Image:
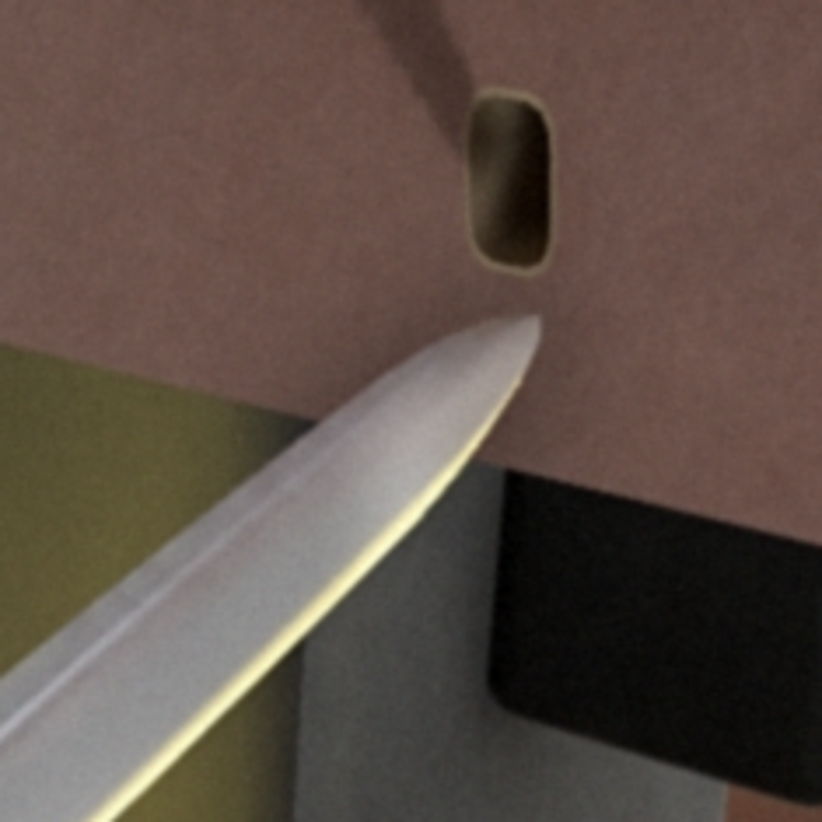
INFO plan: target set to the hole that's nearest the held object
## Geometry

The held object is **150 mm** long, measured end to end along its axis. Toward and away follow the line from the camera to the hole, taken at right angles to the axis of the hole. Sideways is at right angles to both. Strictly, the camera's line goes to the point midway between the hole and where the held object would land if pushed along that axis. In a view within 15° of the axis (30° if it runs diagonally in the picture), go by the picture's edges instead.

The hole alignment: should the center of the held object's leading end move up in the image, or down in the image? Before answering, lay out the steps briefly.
Leading end at (537, 326), hole at (509, 182)
Gap along the axis ≈ 2.5 mm
Pushed straight in, it lands at (568, 300)
Its miss has a component of 128.8 px down in the image
Scale that way ≈ 27.9 px/mm
Offset = 128.8 / 27.9 = 4.6 mm
Final answer: Up
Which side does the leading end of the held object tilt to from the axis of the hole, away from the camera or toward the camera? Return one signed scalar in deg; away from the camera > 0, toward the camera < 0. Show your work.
Leading end at (537, 326)
30 mm back along its center line: (129, 687)
If it were straight, that would be at (44, 739)
The difference has a component of 92.2 px toward the camera
At about 25.44 px/mm, that's 92.2 / 25.44 = 3.6 mm
Its rear end leans asin(3.6 / 30) = 7° that way, so its leading end points away from the camera
Final answer: 7
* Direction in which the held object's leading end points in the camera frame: [0.40, -0.28, 0.87]
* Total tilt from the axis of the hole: 7 degrees
